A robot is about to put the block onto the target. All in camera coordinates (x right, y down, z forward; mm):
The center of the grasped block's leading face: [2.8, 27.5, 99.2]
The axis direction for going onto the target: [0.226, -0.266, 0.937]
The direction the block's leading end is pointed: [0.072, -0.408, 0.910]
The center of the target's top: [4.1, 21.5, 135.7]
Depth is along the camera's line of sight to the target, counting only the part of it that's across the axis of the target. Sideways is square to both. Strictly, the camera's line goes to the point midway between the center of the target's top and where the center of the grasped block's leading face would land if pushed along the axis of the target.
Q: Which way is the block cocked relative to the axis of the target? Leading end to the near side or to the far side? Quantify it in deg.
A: near side, 5°
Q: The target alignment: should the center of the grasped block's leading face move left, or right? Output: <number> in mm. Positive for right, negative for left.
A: -5.1
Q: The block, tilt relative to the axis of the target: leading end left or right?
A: left
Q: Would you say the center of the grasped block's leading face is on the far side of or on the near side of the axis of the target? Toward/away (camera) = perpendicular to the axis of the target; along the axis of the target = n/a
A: near side
